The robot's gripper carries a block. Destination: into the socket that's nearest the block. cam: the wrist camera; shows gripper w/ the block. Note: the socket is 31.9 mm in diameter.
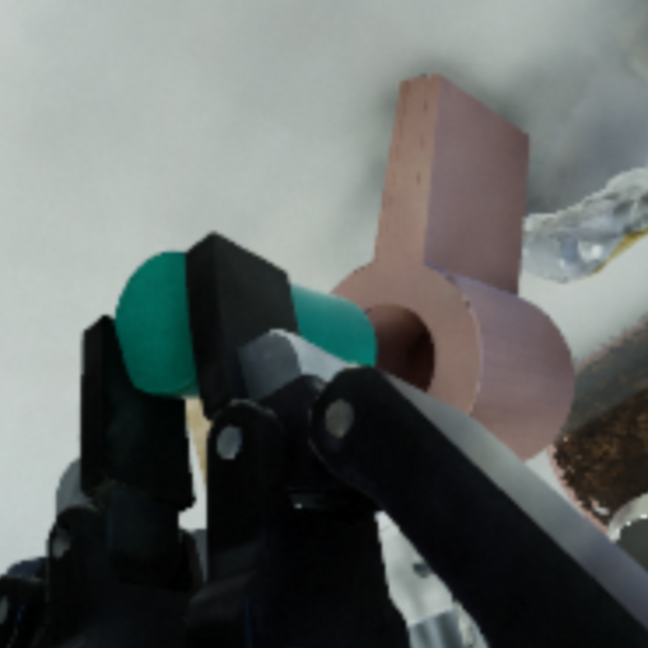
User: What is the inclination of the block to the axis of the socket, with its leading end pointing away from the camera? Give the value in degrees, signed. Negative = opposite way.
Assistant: 7

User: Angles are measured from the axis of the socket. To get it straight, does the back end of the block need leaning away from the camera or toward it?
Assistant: Away from the camera

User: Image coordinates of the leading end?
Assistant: (328, 351)

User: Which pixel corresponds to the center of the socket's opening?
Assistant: (383, 360)

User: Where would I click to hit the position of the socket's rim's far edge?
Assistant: (338, 352)

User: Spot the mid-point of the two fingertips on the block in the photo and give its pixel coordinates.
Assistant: (178, 301)

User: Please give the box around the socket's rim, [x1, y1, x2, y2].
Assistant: [338, 303, 435, 418]

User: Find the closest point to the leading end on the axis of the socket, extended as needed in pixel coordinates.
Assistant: (327, 349)

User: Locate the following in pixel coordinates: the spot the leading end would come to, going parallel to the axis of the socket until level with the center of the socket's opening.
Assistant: (384, 361)
